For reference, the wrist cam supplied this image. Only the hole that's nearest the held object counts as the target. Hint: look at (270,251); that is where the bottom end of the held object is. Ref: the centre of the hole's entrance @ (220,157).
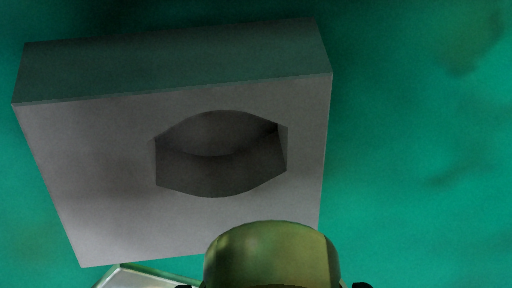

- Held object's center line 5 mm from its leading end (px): (271,273)
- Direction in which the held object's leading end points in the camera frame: [-0.01, -0.74, 0.67]
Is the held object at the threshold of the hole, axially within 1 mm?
No
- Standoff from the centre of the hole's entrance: 24 mm
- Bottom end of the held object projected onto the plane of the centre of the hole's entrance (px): (255,161)
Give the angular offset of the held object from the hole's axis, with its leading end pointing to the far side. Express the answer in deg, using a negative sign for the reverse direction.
-1
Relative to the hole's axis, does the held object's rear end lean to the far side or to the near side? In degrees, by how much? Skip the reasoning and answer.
Far side, 1 degree
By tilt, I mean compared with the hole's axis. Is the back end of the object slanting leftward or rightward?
It slants leftward.
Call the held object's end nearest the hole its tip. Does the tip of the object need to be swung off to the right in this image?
No.
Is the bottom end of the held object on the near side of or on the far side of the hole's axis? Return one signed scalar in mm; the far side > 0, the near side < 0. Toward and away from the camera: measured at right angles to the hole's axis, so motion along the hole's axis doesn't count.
3
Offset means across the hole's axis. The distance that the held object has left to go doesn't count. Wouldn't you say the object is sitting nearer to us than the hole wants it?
No
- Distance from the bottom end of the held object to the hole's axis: 8 mm
